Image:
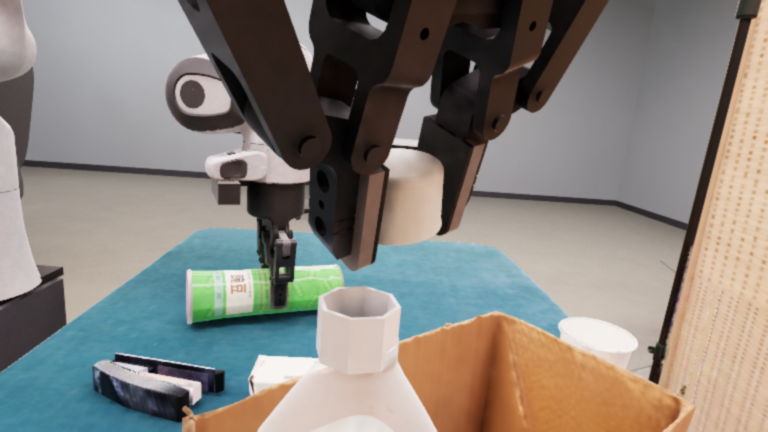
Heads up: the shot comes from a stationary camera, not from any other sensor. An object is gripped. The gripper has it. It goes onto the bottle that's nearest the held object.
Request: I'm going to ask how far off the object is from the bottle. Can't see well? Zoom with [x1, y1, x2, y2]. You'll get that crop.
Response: [250, 80, 490, 320]
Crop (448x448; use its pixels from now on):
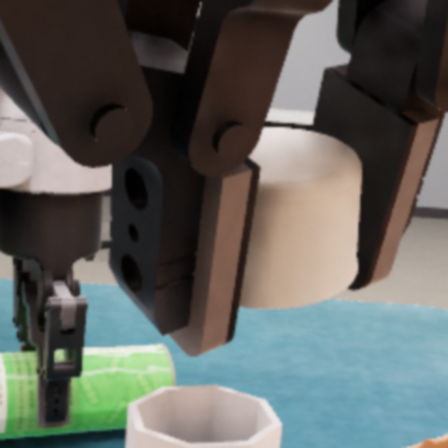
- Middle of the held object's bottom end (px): (268, 264)
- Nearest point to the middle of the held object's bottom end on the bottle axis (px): (214, 281)
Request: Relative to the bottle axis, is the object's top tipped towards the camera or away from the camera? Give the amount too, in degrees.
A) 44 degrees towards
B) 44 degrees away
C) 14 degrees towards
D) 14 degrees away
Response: C
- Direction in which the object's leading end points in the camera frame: [0.00, 0.89, 0.45]
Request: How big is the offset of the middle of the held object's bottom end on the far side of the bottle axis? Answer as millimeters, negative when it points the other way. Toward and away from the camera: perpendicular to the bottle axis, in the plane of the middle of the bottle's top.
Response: 15
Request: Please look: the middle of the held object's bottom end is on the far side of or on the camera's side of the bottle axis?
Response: Far side
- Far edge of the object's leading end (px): (267, 227)
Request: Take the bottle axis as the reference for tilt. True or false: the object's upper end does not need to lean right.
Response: false
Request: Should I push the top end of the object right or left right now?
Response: Right
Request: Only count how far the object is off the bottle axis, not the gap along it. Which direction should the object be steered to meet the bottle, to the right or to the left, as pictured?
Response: It should be steered to the left.
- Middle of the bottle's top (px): (204, 412)
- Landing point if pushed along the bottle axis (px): (257, 384)
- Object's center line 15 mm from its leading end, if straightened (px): (275, 182)
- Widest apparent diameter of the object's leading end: 179 px
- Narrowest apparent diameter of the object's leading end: 83 px
